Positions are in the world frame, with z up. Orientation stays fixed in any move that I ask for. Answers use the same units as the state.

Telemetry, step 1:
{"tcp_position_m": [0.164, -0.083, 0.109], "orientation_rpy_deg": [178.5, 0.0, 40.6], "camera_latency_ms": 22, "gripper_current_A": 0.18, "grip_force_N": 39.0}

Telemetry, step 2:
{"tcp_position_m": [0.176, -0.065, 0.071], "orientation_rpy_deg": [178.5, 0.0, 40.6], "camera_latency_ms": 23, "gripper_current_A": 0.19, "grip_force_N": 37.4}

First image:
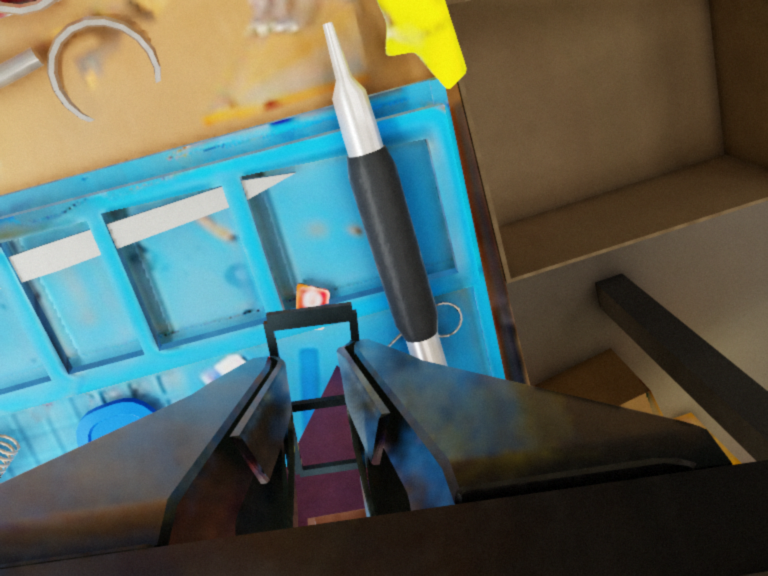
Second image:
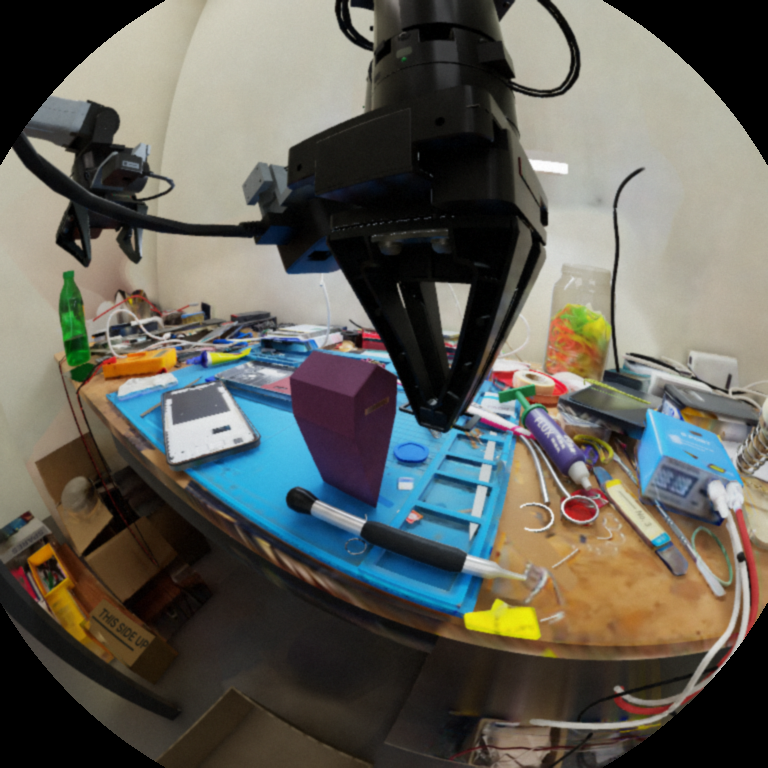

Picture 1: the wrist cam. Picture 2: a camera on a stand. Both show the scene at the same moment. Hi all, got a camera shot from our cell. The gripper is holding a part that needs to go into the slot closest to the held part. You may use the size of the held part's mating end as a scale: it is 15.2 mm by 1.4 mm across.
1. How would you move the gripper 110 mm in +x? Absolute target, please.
[0.286, -0.065, 0.071]
